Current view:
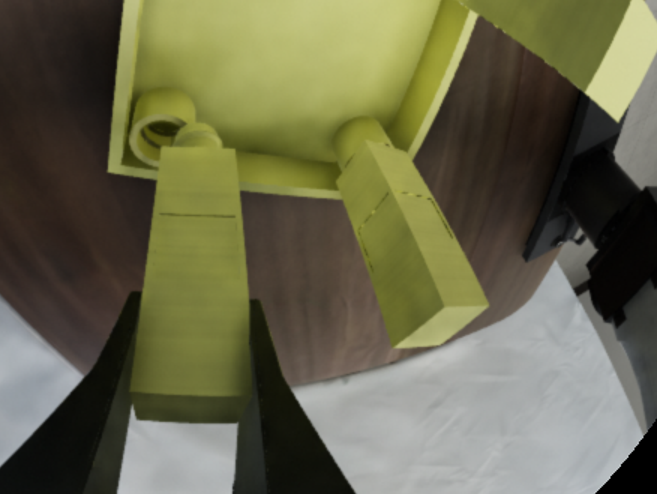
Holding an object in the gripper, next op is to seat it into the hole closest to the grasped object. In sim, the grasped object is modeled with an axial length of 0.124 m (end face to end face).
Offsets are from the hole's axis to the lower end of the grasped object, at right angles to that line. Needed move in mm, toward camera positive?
-2.6 mm

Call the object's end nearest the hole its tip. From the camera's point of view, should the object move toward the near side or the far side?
Toward the far side.

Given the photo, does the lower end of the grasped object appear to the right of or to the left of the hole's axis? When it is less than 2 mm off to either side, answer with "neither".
Right

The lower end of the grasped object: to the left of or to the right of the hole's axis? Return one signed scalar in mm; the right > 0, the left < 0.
16.3
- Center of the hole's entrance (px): [162, 141]
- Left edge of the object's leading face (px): [174, 138]
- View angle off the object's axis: 37°
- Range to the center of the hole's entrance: 19.9 cm
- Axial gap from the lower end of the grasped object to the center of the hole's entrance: 0.7 mm
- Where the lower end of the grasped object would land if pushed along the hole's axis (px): [196, 138]
